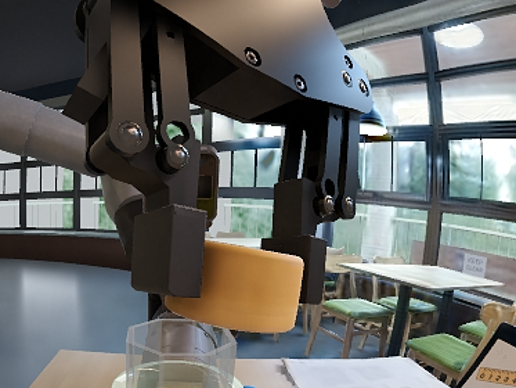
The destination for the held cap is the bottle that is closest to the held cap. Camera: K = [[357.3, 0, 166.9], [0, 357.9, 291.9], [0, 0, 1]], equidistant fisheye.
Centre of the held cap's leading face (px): (229, 314)
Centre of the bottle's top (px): (180, 334)
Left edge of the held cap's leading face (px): (164, 303)
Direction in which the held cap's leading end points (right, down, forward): [-0.15, 0.98, 0.15]
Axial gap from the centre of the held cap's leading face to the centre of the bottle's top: 3.8 mm
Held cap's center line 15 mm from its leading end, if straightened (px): (233, 251)
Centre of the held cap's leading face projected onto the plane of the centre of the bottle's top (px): (228, 329)

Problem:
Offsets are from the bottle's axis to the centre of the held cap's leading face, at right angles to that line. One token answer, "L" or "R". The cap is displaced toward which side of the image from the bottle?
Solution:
R

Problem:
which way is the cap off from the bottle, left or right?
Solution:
right

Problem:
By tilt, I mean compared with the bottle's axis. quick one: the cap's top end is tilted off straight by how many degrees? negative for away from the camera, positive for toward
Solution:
-5°

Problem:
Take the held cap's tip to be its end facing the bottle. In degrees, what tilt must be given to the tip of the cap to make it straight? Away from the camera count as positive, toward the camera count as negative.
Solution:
+5°

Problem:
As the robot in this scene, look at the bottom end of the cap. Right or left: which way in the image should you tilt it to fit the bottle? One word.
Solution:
right

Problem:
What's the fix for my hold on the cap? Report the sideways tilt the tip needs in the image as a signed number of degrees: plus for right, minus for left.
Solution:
6°

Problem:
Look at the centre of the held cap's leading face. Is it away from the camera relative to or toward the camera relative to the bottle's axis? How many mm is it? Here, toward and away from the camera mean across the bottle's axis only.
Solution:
Away, 5.7 mm

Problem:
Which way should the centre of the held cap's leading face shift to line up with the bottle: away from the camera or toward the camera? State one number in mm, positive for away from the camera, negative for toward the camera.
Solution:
-5.7
